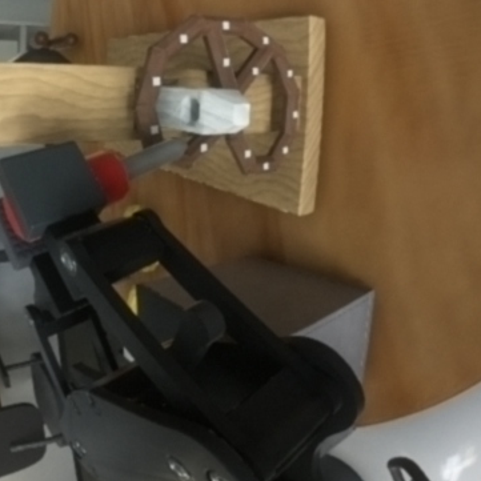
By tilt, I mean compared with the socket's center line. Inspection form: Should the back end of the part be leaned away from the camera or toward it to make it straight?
The back end should be leaned 9° away from the camera.
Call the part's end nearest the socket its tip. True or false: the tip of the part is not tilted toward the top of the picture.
False
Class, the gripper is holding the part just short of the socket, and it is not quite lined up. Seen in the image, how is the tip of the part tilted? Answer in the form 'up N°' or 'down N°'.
up 14°
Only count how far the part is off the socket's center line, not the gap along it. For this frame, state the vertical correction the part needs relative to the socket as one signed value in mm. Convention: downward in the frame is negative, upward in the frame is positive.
+10.1 mm
